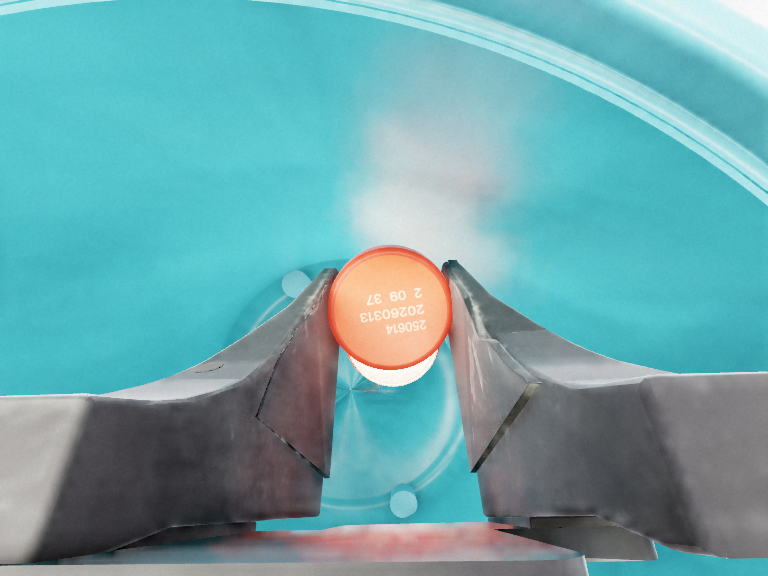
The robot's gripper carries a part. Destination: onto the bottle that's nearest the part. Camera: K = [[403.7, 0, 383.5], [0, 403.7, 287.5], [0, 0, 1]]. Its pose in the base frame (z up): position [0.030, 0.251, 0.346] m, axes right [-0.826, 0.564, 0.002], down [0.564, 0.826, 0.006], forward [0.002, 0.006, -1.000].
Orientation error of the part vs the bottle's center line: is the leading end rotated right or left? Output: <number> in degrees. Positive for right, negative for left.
0.1
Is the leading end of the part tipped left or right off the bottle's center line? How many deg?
Right, 0.1 degrees
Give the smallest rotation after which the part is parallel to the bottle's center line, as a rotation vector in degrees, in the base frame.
[7, -5, 0]
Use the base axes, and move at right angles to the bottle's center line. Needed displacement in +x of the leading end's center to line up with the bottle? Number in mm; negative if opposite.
7.9
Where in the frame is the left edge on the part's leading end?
(330, 303)
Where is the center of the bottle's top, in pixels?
(393, 342)
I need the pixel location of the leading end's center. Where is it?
(390, 303)
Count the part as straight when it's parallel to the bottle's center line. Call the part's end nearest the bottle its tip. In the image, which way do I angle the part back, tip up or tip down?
Tip down
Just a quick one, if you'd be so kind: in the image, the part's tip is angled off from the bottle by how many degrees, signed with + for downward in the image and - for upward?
-8.8°
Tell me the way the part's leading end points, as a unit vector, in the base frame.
[-0.09, -0.13, -0.99]
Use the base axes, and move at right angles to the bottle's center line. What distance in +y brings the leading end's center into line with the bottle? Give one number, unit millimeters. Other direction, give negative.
14.3
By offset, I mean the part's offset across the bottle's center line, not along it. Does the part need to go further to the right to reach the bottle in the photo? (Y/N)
Y
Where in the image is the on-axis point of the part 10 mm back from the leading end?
(390, 310)
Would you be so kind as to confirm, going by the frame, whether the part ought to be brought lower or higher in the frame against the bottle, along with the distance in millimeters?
Lower, 16.3 mm
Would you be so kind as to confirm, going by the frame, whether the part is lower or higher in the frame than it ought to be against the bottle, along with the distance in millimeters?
Higher, 16.3 mm
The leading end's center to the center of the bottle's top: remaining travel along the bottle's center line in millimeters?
Can't tell exactly from nearly end-on: probably 14 to 31 mm. A side view would help.
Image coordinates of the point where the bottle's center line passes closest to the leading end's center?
(394, 352)
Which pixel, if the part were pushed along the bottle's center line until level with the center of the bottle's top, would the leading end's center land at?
(389, 301)
